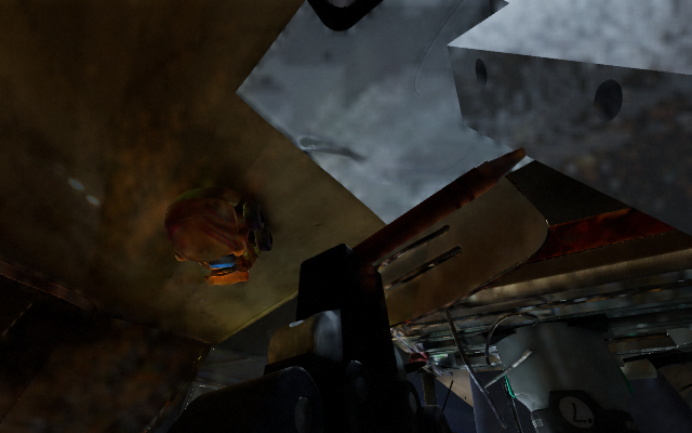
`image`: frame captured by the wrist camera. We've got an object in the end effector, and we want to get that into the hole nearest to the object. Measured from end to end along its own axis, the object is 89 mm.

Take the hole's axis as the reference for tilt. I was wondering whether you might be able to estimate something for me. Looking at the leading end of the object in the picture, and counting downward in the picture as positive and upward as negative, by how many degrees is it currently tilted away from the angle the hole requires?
-2°
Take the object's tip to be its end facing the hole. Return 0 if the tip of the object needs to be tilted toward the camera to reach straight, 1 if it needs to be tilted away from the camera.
1
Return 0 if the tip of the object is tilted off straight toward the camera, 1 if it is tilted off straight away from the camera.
0
